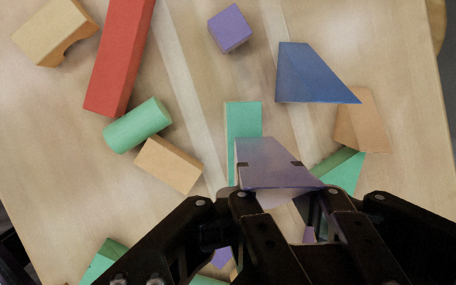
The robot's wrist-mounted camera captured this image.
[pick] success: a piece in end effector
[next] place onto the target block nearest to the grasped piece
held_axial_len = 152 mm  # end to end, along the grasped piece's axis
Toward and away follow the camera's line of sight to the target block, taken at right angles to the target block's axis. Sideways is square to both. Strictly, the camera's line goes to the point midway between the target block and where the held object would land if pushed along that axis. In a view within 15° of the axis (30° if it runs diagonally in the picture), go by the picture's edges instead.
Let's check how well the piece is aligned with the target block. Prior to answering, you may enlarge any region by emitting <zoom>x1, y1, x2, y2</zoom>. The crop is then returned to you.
<zoom>100, 15, 370, 285</zoom>
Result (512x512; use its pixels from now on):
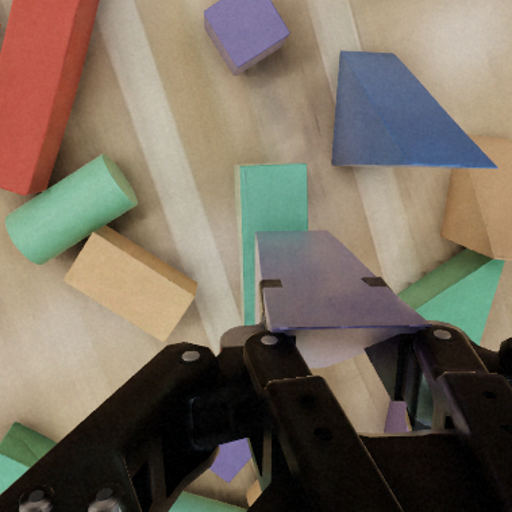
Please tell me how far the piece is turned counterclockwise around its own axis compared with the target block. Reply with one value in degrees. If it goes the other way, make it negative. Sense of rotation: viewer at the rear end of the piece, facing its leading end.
-1
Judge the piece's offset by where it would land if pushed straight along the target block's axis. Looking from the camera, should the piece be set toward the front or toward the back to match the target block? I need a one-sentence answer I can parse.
It should be set toward the back.
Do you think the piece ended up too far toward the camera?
Yes
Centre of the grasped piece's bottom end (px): (290, 300)
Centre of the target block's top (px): (276, 300)
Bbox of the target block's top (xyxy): [239, 162, 310, 427]
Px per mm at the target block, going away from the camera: 1.7
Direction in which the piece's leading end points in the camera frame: [-0.04, -0.17, 0.98]
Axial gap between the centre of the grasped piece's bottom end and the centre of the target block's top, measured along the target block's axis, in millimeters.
Unclear at this size: about 4 to 35 mm. A closer look would help.
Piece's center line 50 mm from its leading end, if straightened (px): (306, 331)
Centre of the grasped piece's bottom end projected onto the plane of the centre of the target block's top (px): (285, 291)
